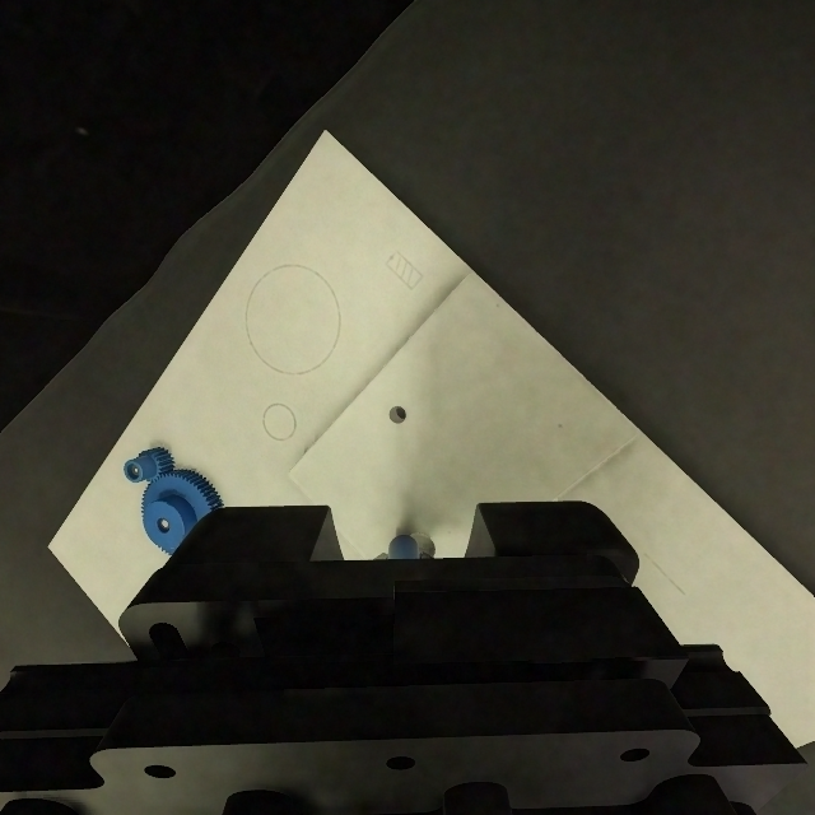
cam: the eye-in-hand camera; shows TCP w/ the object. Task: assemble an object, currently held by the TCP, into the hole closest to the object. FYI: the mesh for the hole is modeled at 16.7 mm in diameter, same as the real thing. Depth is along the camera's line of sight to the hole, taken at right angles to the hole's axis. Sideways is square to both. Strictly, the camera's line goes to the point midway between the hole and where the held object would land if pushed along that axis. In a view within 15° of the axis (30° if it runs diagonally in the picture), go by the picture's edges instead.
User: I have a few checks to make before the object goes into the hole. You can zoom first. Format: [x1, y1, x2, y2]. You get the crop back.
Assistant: [330, 480, 460, 610]
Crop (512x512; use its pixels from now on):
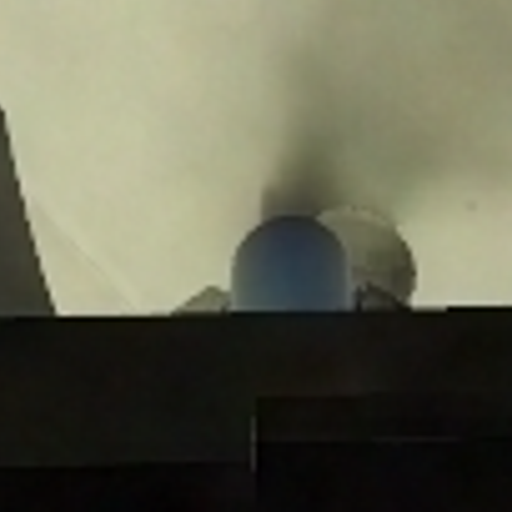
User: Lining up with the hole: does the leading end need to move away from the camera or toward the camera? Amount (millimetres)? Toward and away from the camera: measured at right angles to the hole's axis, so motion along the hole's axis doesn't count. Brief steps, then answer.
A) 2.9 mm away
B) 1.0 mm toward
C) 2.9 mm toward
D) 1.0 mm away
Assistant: Leading end at [290, 273], hole at [354, 267]
Gap along the axis ≈ 3.6 mm
Pushed straight in, it lands at [297, 259]
Its miss has a component of 18.7 px away from the camera
Scale that way ≈ 6.49 px/mm
Offset = 18.7 / 6.49 = 2.9 mm
Final answer: C
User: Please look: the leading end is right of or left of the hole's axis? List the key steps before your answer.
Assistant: Leading end at [290, 273], hole at [354, 267]
Gap along the axis ≈ 3.6 mm
Pushed straight in, it lands at [297, 259]
Its miss has a component of 55.9 px left
Scale that way ≈ 7.39 px/mm
Offset = 55.9 / 7.39 = 7.6 mm
Final answer: Left
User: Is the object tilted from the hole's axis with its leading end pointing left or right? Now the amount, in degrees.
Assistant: Left, 11 deg
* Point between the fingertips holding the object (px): [286, 317]
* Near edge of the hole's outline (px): [376, 215]
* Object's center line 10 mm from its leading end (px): [291, 308]
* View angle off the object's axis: 24 deg
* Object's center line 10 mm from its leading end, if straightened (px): [270, 316]
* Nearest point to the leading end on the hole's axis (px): [348, 281]
